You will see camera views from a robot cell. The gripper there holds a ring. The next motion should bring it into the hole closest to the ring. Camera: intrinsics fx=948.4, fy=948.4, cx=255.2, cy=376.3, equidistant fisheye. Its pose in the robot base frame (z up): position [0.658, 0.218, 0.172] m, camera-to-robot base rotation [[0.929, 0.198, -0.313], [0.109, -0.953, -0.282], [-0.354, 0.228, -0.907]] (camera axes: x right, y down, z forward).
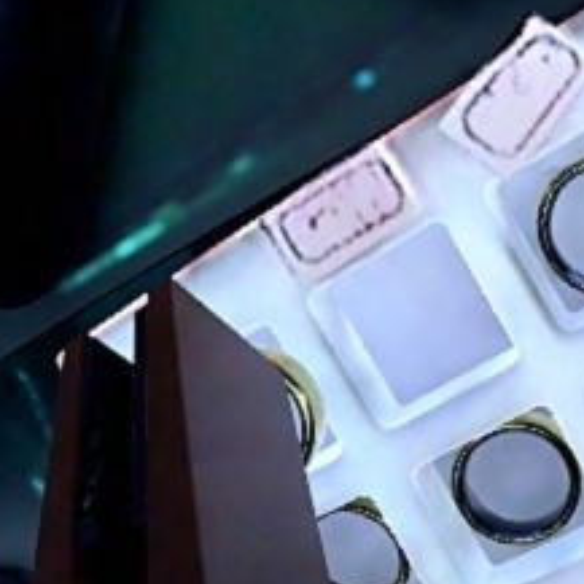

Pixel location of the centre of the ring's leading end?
(257, 413)
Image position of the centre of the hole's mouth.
(244, 420)
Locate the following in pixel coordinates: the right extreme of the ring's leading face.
(327, 419)
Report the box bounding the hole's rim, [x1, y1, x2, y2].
[151, 318, 344, 513]
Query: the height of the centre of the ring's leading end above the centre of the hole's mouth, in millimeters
14.3 mm
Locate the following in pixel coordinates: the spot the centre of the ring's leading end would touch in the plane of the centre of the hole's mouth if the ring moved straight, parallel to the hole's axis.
(286, 391)
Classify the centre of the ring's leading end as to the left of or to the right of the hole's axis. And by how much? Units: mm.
Right, 7.9 mm
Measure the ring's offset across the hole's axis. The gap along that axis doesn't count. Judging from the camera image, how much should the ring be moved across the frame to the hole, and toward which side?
7.9 mm toward the left
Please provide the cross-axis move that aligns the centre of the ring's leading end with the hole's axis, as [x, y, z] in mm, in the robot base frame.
[-7.1, -6.9, 0.0]
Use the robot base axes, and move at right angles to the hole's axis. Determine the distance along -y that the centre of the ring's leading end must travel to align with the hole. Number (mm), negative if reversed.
6.9
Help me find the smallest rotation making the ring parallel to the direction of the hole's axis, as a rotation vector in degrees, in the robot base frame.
[-1, -2, 0]
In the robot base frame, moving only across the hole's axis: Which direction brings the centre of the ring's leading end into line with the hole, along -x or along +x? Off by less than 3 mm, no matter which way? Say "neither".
-x
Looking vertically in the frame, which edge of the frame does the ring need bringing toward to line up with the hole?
The bottom edge
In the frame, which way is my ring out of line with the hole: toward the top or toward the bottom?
top
